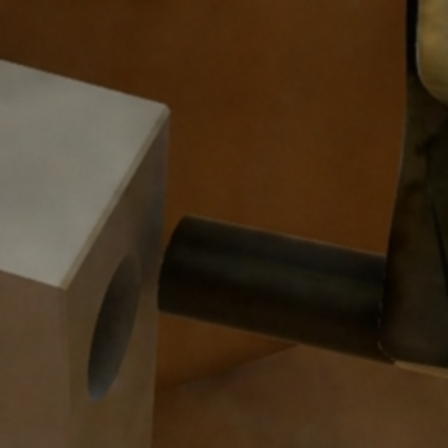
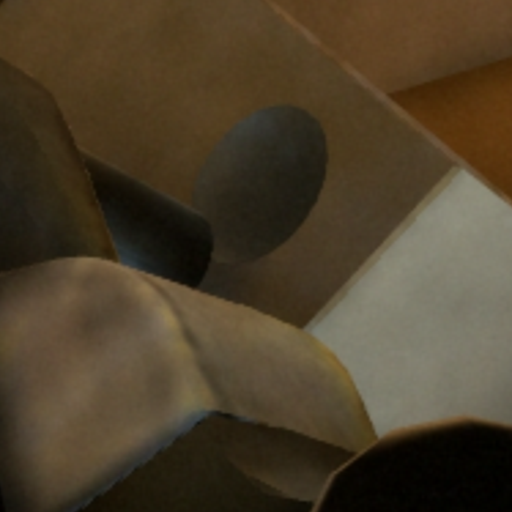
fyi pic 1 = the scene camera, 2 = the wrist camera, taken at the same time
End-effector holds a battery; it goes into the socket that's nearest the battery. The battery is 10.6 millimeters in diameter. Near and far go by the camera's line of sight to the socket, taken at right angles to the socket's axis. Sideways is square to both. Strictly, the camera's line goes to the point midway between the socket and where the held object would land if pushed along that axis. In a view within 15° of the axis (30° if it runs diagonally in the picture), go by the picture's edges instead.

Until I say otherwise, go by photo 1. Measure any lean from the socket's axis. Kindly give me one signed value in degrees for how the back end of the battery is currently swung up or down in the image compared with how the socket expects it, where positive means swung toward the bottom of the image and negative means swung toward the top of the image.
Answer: -3°

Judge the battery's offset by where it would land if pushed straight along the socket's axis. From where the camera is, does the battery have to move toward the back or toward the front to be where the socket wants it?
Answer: front

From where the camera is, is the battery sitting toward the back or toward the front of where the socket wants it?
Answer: back

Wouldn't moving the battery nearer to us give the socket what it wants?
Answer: Yes

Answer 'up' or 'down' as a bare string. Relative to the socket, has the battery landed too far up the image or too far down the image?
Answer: up

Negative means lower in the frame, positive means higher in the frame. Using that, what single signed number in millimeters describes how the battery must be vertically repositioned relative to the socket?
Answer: -7.7 mm

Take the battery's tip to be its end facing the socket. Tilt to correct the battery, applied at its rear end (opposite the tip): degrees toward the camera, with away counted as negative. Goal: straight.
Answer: -3°

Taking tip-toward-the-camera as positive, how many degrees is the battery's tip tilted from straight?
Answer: -3 degrees

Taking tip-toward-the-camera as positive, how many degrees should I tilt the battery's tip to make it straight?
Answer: 3 degrees
